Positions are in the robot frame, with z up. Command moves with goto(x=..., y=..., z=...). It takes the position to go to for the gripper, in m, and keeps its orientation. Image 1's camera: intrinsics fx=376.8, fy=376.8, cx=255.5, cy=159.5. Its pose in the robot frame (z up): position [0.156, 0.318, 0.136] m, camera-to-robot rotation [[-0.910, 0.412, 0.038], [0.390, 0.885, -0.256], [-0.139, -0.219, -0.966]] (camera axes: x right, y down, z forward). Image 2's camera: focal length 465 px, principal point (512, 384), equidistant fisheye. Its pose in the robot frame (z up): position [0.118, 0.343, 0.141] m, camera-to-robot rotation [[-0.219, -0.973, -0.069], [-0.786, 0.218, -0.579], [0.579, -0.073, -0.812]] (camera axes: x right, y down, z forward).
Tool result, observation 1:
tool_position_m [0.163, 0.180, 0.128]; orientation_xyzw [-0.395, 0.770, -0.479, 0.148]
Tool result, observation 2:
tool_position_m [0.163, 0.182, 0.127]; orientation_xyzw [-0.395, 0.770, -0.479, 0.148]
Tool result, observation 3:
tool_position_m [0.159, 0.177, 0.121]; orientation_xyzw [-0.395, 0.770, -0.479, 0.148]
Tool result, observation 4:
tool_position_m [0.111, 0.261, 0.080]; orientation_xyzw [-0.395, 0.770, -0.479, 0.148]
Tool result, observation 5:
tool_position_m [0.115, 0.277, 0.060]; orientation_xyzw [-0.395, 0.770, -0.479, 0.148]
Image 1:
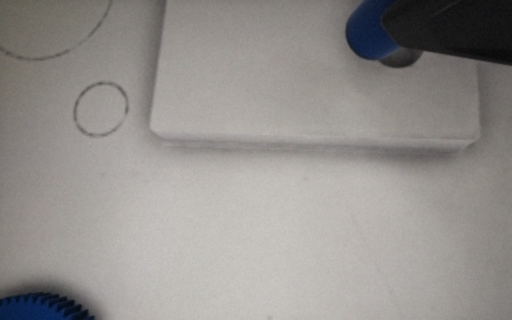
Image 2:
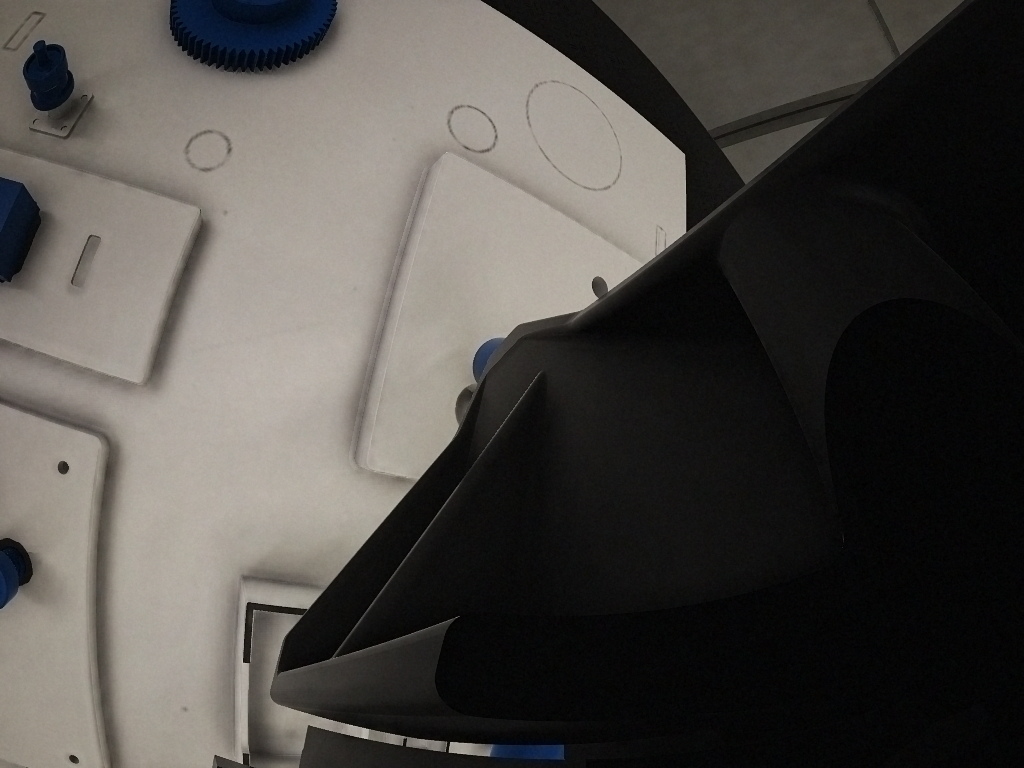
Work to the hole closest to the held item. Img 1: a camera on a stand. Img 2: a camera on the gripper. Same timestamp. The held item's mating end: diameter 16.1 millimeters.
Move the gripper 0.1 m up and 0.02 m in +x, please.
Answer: goto(x=0.135, y=0.277, z=0.160)

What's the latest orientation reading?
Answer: [-0.395, 0.770, -0.479, 0.148]
